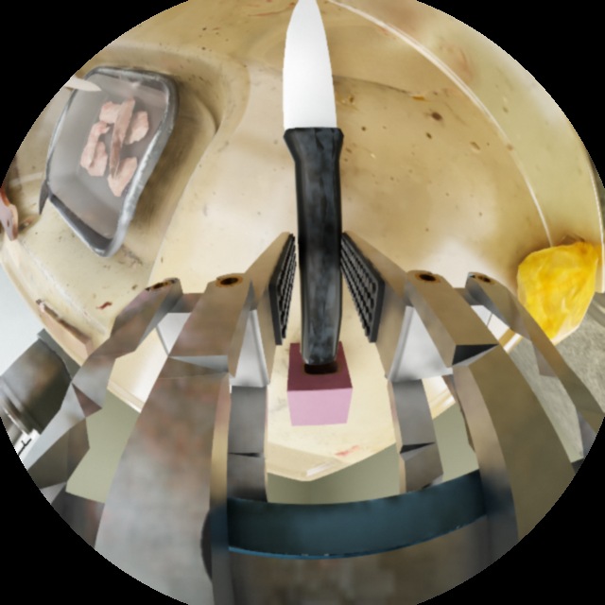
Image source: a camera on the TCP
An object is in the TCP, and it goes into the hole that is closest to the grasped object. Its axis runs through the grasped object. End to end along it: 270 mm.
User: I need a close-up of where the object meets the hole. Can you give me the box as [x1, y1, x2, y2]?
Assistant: [200, 240, 420, 460]
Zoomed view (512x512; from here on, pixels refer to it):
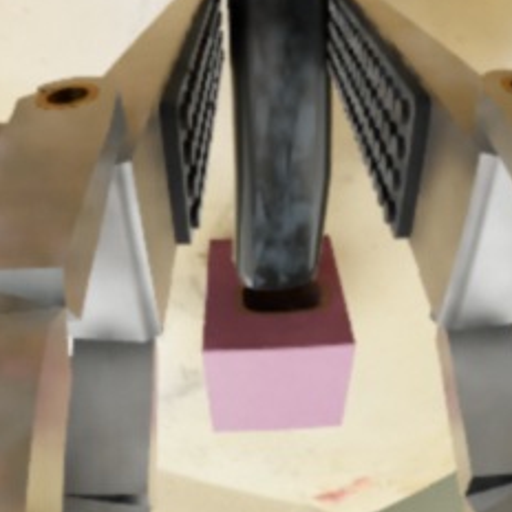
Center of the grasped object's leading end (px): (276, 280)
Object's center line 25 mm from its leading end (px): (276, 216)
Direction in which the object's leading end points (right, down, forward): [0.04, 0.88, 0.47]
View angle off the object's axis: 47°
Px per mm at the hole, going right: 3.0
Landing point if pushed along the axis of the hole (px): (276, 304)
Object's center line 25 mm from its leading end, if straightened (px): (276, 215)
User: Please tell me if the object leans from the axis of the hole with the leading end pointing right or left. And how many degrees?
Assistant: 0°
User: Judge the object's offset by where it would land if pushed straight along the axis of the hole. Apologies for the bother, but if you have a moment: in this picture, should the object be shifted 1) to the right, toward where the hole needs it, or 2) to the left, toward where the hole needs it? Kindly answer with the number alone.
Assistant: 1
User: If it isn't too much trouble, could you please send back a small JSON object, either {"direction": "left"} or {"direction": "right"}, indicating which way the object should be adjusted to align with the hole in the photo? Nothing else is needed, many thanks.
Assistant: {"direction": "right"}
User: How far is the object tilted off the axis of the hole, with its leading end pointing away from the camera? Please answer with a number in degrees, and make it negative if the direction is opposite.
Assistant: 2
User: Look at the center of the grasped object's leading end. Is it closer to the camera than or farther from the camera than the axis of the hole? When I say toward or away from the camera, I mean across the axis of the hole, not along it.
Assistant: Closer
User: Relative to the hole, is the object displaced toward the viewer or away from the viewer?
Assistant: Toward the viewer
